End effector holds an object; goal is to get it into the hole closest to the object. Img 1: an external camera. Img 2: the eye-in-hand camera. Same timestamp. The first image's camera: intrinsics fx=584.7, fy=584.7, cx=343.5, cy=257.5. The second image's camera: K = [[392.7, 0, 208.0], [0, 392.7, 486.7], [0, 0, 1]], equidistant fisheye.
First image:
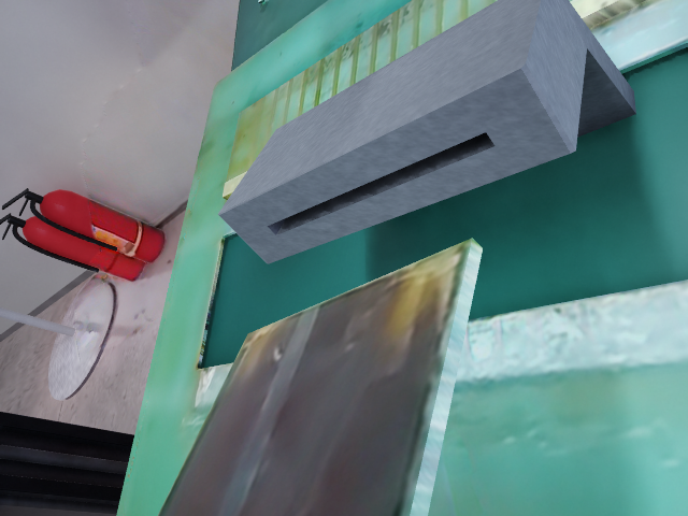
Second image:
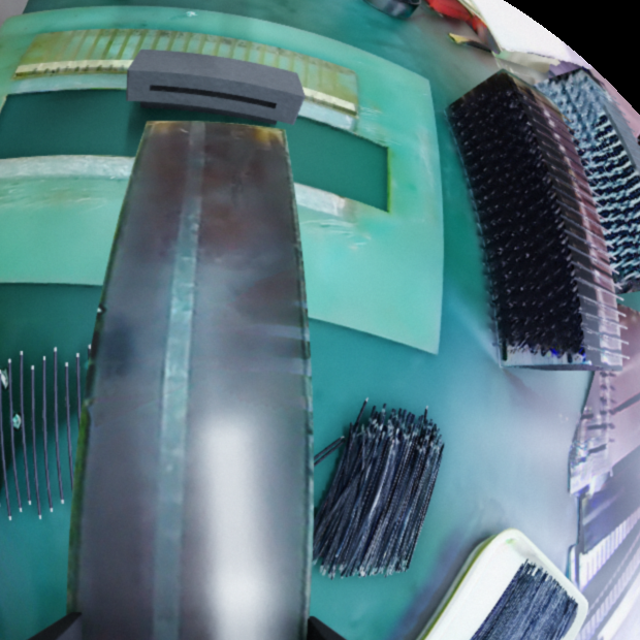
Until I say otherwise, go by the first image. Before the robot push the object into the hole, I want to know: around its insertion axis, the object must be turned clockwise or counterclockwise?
Clockwise

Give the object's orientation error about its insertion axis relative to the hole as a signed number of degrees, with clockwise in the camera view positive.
-6.3°

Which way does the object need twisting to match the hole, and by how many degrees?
Clockwise, 6.3°

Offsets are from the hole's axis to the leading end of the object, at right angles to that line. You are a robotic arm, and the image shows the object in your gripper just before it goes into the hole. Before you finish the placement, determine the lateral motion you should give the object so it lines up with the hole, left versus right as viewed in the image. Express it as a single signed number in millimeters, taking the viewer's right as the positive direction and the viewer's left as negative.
-5.7 mm
